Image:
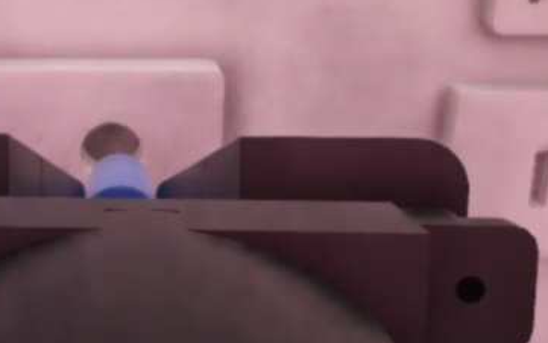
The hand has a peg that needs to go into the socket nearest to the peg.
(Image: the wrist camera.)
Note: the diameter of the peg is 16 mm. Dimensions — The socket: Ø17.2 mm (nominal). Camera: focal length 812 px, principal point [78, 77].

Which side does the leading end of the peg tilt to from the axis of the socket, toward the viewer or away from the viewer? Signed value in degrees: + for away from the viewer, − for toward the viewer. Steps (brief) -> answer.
If it were straight, the peg would be seen about 22° from end-on
It's seen about 9° from end-on
Its tail end leans 22 - 9 = 13° toward the viewer, so its leading end points away from the viewer
Answer: 13

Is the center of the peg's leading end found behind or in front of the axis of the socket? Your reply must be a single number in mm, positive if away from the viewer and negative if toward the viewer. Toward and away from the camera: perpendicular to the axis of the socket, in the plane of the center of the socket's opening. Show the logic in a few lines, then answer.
Leading end at [119, 184], socket at [111, 152]
Gap along the axis ≈ 19.9 mm
Pushed straight in, it lands at [117, 157]
Its miss has a component of 5.3 px away from the viewer
Scale that way ≈ 3.4 px/mm
Offset = 5.3 / 3.4 = 1.6 mm
Answer: 1.6

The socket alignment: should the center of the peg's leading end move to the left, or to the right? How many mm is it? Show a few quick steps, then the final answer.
Leading end at [119, 184], socket at [111, 152]
Gap along the axis ≈ 19.9 mm
Pushed straight in, it lands at [117, 157]
Its miss has a component of 6.1 px to the right
Scale that way ≈ 3.6 px/mm
Offset = 6.1 / 3.6 = 1.7 mm
Answer: Left, 1.7 mm

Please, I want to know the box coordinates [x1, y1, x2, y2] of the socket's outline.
[80, 123, 142, 181]

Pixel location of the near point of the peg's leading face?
[117, 153]

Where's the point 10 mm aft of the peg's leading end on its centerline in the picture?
[119, 191]

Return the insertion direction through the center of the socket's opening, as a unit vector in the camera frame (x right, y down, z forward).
[0.03, -0.25, 0.97]

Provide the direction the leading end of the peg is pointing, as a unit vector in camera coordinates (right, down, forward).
[0.04, -0.03, 1.00]

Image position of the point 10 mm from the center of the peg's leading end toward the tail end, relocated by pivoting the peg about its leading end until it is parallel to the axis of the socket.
[120, 200]
